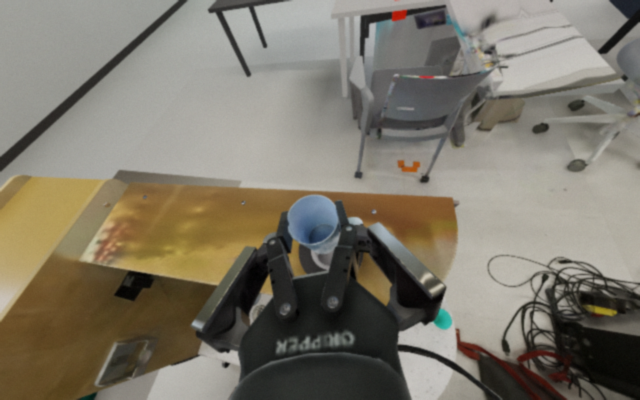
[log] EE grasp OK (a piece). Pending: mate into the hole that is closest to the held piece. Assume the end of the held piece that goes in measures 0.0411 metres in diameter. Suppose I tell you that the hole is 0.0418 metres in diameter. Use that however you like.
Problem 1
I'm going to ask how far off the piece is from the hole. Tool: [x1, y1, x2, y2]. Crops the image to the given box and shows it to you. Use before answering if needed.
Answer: [270, 200, 370, 300]
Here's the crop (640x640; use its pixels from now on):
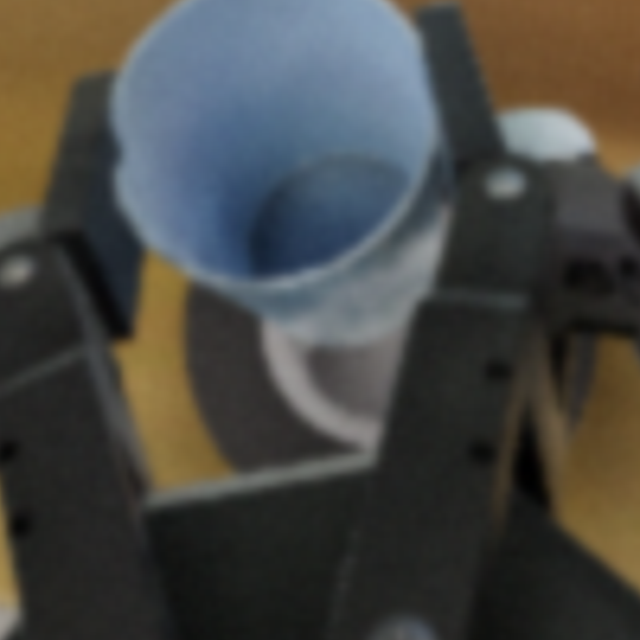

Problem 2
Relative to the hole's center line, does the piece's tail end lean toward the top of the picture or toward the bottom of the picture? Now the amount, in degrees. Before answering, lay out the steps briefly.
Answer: Leading end at [343, 246]
50 mm back along its center line: [290, 153]
If it were straight, that would be at [295, 157]
The difference has a component of 4.4 px toward the top of the picture
At about 6.21 px/mm, that's 4.4 / 6.21 = 0.7 mm
Its tail end leans asin(0.7 / 50) = 1° that way, so its leading end points toward the bottom of the picture
=> 1° up

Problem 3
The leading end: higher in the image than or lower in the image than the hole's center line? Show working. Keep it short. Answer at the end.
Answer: Leading end at [343, 246], hole at [384, 314]
Gap along the axis ≈ 28.0 mm
Pushed straight in, it lands at [363, 282]
Its miss has a component of 32.9 px toward the top of the picture
Scale that way ≈ 4.83 px/mm
Offset = 32.9 / 4.83 = 6.8 mm
=> Higher

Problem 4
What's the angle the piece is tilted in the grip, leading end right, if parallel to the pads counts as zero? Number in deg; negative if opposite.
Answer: 1

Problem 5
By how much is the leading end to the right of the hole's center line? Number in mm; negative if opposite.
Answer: -4.4

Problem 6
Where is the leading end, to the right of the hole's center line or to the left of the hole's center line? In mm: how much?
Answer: 4.4 mm left

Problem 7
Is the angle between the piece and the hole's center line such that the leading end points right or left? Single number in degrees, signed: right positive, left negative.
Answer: 1
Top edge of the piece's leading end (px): [342, 150]
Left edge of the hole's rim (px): [285, 318]
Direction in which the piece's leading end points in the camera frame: [0.18, 0.46, 0.87]
